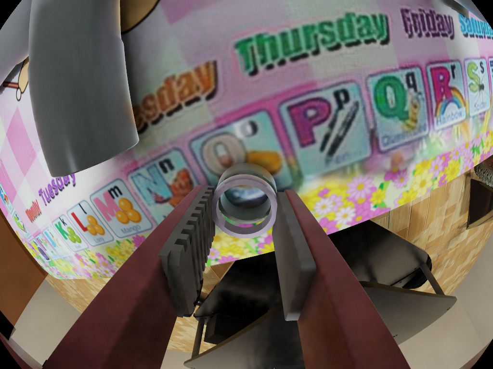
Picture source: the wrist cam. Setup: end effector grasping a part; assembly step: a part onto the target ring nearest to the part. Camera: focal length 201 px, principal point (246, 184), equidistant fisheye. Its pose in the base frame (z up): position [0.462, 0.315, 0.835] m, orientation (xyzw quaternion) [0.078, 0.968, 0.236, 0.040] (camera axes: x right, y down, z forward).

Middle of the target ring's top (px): (246, 200)
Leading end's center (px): (244, 205)
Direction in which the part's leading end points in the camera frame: [0.03, -0.35, 0.94]
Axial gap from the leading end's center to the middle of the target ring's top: 4.1 mm
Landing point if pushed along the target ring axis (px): (245, 199)
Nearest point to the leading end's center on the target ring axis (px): (245, 205)
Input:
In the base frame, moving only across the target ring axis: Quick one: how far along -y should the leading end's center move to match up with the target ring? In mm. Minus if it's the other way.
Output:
-0.4
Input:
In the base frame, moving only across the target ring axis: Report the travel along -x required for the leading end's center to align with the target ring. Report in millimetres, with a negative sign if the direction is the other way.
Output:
0.3
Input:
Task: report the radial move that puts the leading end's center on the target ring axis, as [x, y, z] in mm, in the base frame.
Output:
[-0.3, 0.4, 0.0]
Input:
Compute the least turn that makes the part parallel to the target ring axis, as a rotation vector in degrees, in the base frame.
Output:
[-7, 2, 0]
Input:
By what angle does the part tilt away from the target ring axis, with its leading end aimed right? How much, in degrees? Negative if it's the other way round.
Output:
0
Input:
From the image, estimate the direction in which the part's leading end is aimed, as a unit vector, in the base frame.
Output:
[0.04, 0.12, -0.99]
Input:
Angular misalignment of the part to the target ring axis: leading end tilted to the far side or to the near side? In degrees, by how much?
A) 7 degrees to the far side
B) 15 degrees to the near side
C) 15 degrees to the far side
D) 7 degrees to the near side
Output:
A
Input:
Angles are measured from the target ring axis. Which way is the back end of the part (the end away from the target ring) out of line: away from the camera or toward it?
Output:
Toward it
